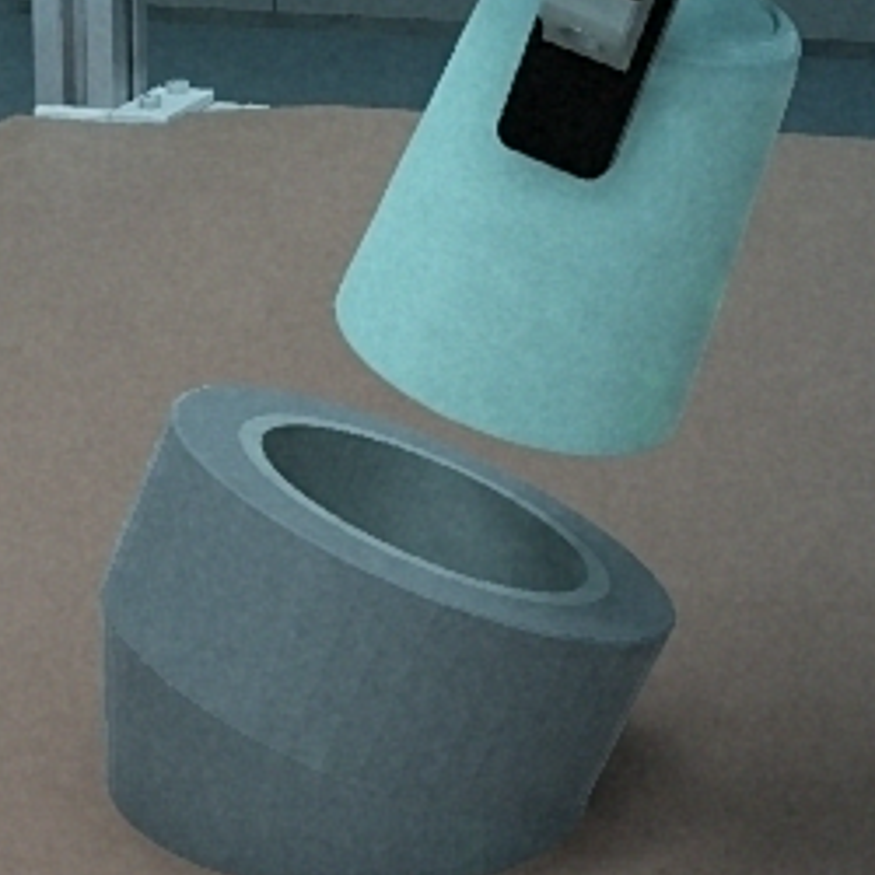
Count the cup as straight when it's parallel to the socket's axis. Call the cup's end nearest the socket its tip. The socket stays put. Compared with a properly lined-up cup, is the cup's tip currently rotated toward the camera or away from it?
The tip is rotated 13° away from the camera.
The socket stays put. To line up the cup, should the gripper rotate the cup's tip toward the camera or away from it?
Rotate the tip 13° toward the camera.
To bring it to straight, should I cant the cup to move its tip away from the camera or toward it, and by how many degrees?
Tip toward the camera, 13°
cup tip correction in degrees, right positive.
-2
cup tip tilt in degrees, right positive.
2
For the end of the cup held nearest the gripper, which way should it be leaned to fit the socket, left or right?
right
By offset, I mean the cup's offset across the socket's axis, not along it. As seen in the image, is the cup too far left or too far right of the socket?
Too far right
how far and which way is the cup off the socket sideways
3 mm right
